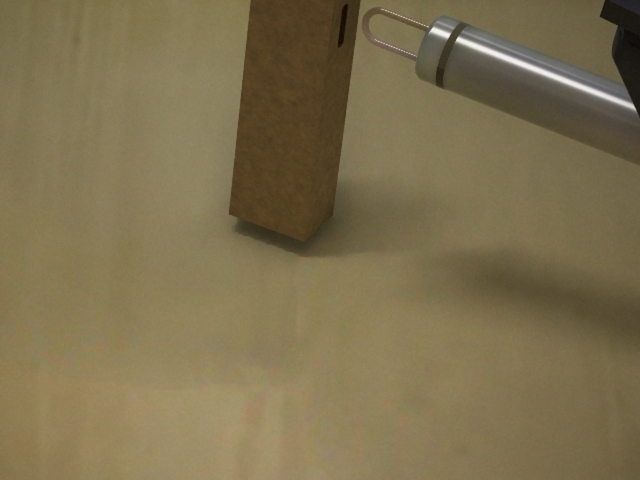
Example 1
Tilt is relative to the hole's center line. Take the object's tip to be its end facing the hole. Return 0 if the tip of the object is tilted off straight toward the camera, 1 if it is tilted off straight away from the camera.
0

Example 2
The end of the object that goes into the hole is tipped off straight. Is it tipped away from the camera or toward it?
toward

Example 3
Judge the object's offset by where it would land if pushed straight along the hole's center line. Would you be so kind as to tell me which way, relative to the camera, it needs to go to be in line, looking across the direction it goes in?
Away from the camera

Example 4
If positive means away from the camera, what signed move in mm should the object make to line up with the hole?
+3 mm

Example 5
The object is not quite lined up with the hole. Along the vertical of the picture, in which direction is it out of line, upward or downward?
Upward

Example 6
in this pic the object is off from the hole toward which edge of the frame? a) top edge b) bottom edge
a

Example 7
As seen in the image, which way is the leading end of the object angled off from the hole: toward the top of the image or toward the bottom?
top

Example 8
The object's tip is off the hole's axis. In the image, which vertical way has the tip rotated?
Up

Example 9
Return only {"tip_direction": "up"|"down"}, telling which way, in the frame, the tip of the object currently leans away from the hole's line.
{"tip_direction": "up"}
